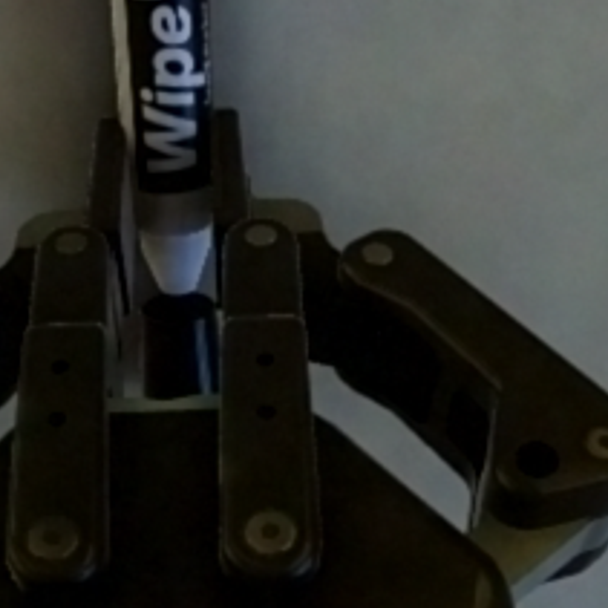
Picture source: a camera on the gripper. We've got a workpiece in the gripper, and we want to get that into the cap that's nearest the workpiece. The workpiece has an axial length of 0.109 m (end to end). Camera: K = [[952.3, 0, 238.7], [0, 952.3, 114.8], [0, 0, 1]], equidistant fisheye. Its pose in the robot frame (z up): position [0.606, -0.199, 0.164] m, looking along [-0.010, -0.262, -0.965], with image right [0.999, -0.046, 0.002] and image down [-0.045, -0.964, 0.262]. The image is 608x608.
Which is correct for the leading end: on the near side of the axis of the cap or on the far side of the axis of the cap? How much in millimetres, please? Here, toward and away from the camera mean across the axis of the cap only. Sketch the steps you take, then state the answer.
Leading end at [178, 284], cap at [178, 306]
Gap along the axis ≈ 3.7 mm
Pushed straight in, it lands at [179, 300]
Its miss has a component of 6.4 px to the far side
Scale that way ≈ 2.03 px/mm
Offset = 6.4 / 2.03 = 3.2 mm
Answer: Far side, 3.2 mm
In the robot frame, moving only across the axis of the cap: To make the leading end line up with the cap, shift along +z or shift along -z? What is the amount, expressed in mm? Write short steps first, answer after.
Move right ≈ -0.4 mm, along [1.00, 0.00, -0.09]
Move to the far side ≈ -3.2 mm, along [-0.09, 0.00, -1.00]
z: -0.4 × -0.09 + -3.2 × -1.0 = 3.2 mm
Answer: +z, 3.2 mm
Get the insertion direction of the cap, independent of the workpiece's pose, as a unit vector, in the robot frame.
[0.00, -1.00, 0.00]
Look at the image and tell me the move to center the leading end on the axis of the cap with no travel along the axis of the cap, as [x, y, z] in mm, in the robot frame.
[-0.1, 0.0, 3.2]
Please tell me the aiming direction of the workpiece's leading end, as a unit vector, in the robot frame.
[-0.02, -0.99, -0.12]
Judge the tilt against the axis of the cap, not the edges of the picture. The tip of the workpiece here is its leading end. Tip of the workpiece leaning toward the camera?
No
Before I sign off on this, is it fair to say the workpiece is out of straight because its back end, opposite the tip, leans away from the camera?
No
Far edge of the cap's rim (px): [177, 292]
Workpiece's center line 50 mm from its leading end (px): [164, 63]
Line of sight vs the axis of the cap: 64°
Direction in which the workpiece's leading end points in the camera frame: [0.03, 0.93, 0.37]
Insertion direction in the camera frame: [0.05, 0.97, 0.26]
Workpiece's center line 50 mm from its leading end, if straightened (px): [162, 55]
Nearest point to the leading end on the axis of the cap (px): [177, 291]
